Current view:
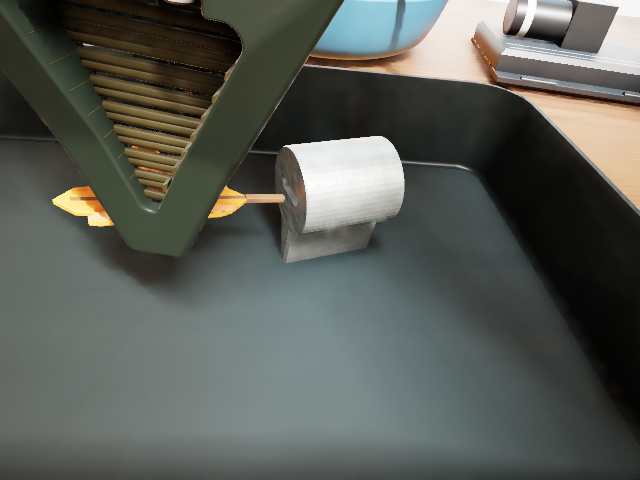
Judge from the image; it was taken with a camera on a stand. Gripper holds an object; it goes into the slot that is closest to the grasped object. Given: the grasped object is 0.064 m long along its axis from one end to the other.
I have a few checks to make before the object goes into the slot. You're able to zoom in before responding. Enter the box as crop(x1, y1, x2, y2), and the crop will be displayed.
crop(220, 140, 340, 260)
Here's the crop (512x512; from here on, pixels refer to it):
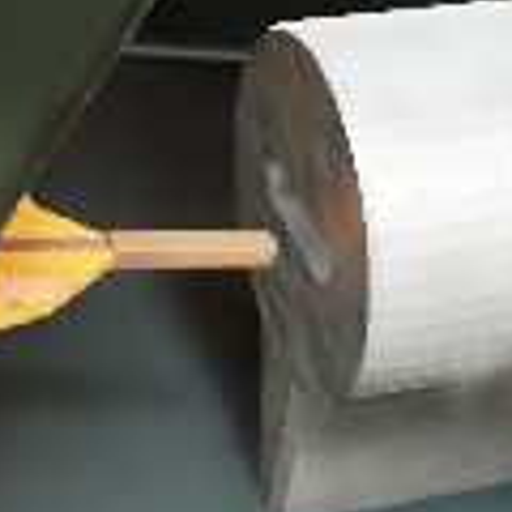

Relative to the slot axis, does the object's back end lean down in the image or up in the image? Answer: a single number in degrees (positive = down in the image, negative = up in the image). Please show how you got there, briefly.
Leading end at (271,247)
10 mm back along its center line: (145,249)
If it were straight, that would be at (142,266)
The difference has a component of 16.7 px up in the image
At about 13.8 px/mm, that's 16.7 / 13.8 = 1.2 mm
Its back end leans asin(1.2 / 10) = 7° that way, so its leading end points down in the image
=> -7

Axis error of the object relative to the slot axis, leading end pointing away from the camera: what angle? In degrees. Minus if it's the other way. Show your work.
If it were straight, the object would be seen about 72° from end-on
It's seen about 66° from end-on
Its back end leans 72 - 66 = 6° toward the camera, so its leading end points away from the camera
=> 6

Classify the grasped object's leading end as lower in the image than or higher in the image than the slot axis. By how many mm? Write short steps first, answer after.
Leading end at (271,247), slot at (297,220)
Gap along the axis ≈ 2.9 mm
Pushed straight in, it lands at (308,242)
Its miss has a component of 23.0 px down in the image
Scale that way ≈ 13.25 px/mm
Offset = 23.0 / 13.25 = 1.7 mm
=> 1.7 mm lower

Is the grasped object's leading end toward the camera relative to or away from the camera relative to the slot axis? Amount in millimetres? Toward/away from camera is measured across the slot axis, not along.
1.7 mm toward
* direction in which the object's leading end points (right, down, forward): [0.88, -0.05, 0.48]
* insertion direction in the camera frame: [0.91, -0.17, 0.37]
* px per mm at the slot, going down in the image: 13.2
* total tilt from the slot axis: 9 deg
